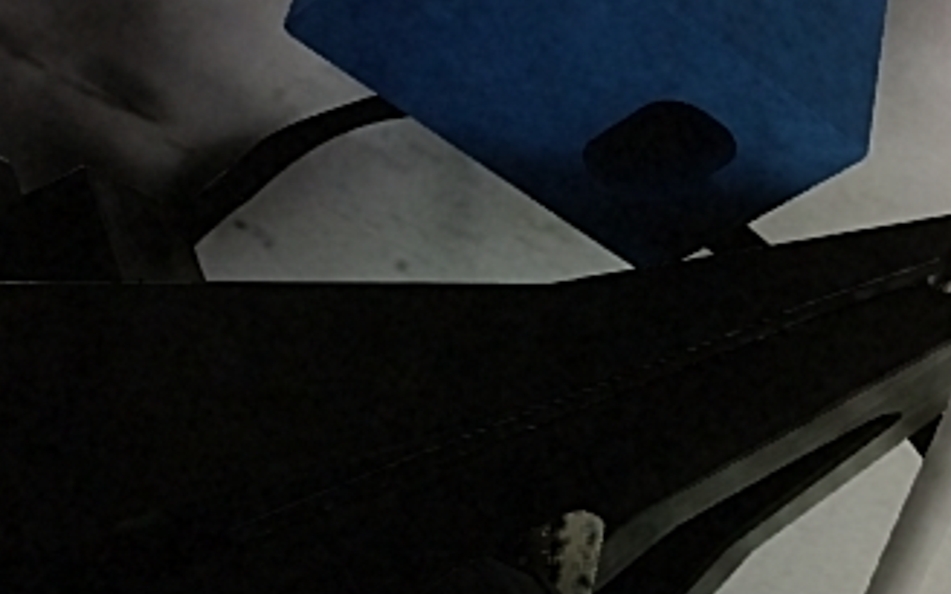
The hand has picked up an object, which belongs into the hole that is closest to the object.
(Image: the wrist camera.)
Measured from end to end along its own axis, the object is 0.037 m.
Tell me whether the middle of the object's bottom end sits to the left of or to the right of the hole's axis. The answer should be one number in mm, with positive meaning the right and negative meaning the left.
-1.7
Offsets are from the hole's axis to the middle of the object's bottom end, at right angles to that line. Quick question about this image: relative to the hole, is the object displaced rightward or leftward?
It's displaced leftward.
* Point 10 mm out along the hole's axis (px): (635, 266)
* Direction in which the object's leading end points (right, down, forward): [0.17, -0.80, 0.57]
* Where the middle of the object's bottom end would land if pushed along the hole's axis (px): (638, 128)
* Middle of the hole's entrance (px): (658, 152)
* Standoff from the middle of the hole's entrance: 32.4 mm
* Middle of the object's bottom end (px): (553, 534)
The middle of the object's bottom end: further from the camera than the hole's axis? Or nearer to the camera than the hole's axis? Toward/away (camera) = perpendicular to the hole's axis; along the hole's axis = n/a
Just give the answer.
Nearer
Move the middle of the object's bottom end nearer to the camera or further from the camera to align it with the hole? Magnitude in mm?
2.1 mm further
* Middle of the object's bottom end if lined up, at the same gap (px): (577, 556)
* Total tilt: 1°
